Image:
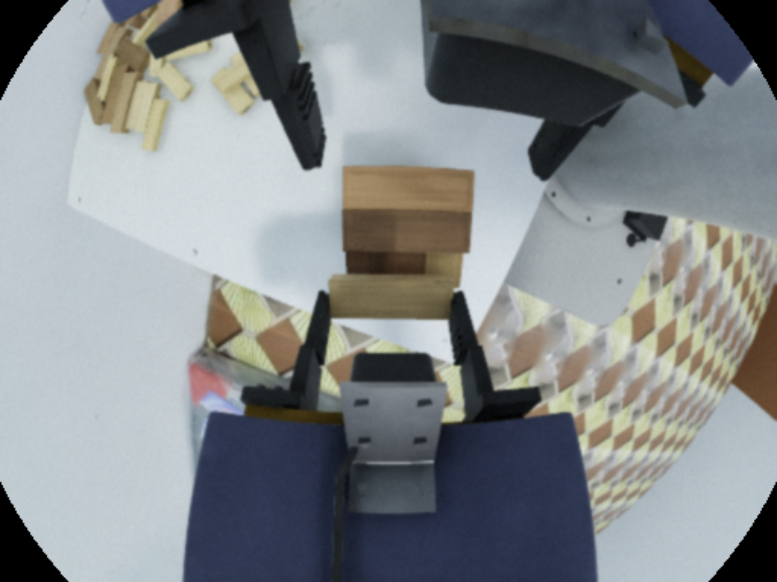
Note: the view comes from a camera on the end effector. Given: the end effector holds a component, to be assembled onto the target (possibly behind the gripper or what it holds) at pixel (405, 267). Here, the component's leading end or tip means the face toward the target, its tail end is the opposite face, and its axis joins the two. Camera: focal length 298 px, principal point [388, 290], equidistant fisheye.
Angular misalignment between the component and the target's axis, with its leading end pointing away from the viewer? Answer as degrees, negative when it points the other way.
0

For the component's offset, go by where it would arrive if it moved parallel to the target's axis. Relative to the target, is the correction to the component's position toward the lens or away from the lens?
Toward the lens

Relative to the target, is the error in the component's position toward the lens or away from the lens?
Away from the lens

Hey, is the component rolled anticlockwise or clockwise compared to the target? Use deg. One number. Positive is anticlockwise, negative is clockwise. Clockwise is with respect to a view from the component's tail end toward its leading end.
1

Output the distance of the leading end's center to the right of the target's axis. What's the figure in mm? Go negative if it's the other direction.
-10.3

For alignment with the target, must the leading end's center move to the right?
yes

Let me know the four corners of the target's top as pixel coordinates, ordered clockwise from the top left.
[386, 246], [426, 247], [424, 286], [385, 286]

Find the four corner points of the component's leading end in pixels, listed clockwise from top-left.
[332, 273], [450, 274], [447, 310], [334, 309]

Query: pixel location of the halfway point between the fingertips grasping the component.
[391, 301]

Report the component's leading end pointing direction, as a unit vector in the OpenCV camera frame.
[0.00, -0.33, 0.95]

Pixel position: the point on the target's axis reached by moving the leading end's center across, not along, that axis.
[406, 268]

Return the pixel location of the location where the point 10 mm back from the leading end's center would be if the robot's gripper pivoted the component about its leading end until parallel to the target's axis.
[391, 298]

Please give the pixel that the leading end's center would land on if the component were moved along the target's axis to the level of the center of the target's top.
[391, 291]

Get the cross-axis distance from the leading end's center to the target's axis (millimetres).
16.6 mm
